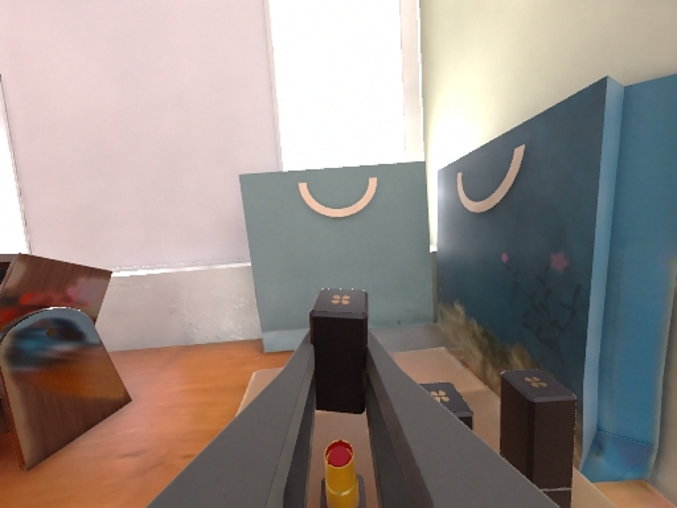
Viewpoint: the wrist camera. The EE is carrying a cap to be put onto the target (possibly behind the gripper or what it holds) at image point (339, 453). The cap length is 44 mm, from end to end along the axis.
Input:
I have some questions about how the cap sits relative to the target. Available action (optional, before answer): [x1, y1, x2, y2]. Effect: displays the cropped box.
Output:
[200, 210, 480, 490]
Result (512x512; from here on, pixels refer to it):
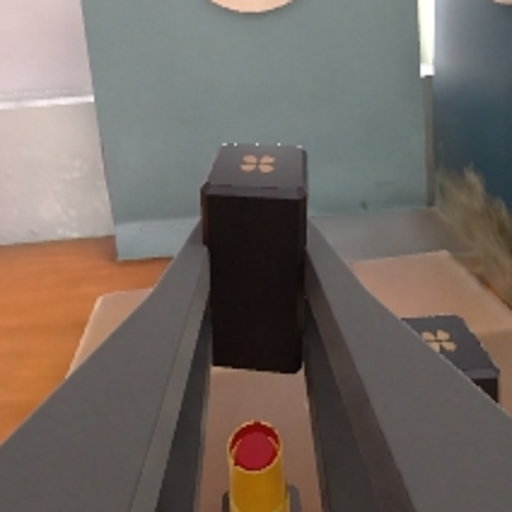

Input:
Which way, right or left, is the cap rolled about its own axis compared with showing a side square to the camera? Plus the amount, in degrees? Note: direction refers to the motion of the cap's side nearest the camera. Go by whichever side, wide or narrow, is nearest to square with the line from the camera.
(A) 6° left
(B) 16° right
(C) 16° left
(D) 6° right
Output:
A

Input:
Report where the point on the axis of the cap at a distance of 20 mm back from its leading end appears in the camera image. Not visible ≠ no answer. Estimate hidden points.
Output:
[258, 259]

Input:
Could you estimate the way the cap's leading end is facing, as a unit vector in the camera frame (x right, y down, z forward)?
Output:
[0.01, 0.95, 0.30]

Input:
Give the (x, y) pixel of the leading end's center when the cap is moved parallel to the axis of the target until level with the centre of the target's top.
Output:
[266, 437]

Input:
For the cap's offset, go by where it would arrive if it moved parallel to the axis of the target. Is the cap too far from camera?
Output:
Yes

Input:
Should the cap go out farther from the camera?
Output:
No

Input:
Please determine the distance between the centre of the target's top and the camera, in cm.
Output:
13.6 cm

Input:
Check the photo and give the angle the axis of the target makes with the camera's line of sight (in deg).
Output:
43

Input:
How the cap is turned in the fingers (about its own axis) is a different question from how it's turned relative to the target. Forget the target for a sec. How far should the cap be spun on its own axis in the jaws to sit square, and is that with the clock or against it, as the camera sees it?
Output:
7 degrees against the clock

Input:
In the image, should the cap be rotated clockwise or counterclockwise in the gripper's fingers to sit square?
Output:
counterclockwise

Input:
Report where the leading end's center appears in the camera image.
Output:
[258, 329]

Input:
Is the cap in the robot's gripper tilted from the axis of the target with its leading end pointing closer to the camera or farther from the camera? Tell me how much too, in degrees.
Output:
11° farther

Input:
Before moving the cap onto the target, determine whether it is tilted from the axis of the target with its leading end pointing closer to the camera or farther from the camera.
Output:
Farther

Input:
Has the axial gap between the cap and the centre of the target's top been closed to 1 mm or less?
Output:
No

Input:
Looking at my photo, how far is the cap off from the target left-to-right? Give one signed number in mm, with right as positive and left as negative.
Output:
+3.2 mm

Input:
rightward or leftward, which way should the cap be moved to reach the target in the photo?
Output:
leftward

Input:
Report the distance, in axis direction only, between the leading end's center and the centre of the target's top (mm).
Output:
28.6

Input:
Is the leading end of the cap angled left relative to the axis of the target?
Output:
Yes

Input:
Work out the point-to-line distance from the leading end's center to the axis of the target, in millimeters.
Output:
3.6
